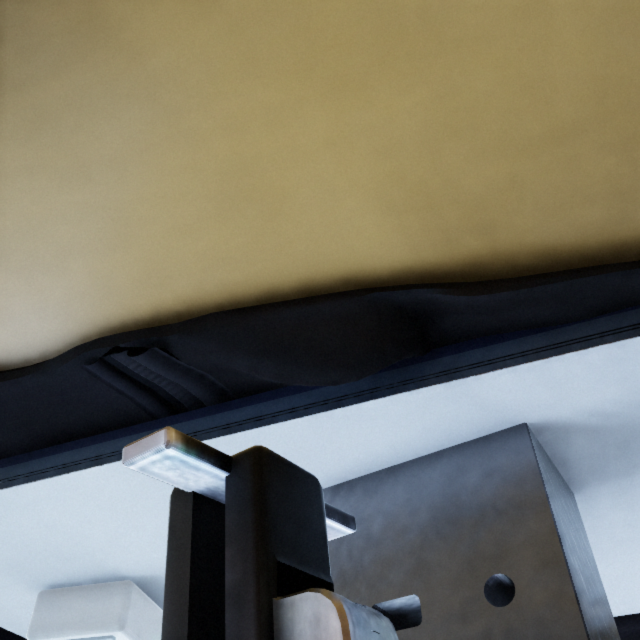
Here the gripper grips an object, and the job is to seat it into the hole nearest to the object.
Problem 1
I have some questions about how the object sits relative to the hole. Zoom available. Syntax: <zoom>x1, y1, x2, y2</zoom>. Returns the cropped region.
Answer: <zoom>280, 400, 520, 640</zoom>
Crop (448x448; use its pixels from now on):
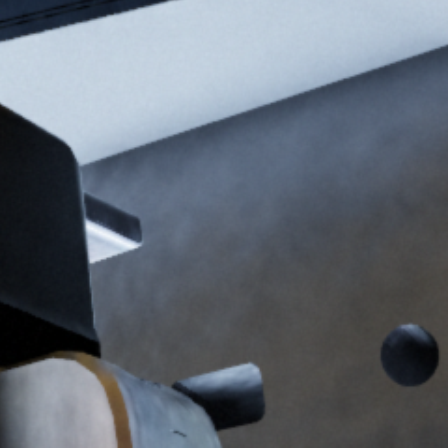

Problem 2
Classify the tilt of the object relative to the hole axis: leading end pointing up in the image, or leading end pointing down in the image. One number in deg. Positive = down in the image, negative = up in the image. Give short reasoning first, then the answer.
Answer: Leading end at [107, 243]
10 mm back along its center line: [60, 223]
If it were straight, that would be at [62, 211]
The difference has a component of 11.2 px down in the image
At about 9.08 px/mm, that's 11.2 / 9.08 = 1.2 mm
Its rear end leans asin(1.2 / 10) = 7° that way, so its leading end points up in the image
Answer: -7

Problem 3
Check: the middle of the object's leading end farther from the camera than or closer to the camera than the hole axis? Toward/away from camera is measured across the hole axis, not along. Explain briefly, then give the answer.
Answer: Leading end at [107, 243], hole at [216, 400]
Gap along the axis ≈ 45.4 mm
Pushed straight in, it lands at [268, 362]
Its miss has a component of 26.5 px closer to the camera
Scale that way ≈ 6.41 px/mm
Offset = 26.5 / 6.41 = 4.1 mm
Answer: Closer

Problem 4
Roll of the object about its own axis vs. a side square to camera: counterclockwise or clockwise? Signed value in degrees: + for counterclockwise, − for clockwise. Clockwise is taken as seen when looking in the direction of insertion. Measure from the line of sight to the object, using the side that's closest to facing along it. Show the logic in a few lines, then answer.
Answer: Across its leading end, its midline runs from [104, 227] to [109, 259]
Square to the camera, that would run from [113, 228] to [100, 259]
So it's rolled about 36° counterclockwise
Answer: 36

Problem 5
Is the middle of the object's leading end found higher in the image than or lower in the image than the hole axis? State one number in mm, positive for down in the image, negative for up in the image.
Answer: -8.4

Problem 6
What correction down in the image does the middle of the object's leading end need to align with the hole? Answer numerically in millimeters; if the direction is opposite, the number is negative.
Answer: 8.4

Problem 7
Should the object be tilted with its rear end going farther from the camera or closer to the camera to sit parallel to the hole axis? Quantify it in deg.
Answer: Farther, 4°

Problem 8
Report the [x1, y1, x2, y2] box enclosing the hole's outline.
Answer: [168, 360, 266, 441]

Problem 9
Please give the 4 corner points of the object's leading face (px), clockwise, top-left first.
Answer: [68, 240], [142, 214], [147, 246], [72, 272]

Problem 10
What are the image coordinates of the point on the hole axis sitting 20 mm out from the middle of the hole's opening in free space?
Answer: [148, 357]

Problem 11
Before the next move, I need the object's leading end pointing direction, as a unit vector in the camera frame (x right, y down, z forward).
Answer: [0.54, 0.46, 0.70]
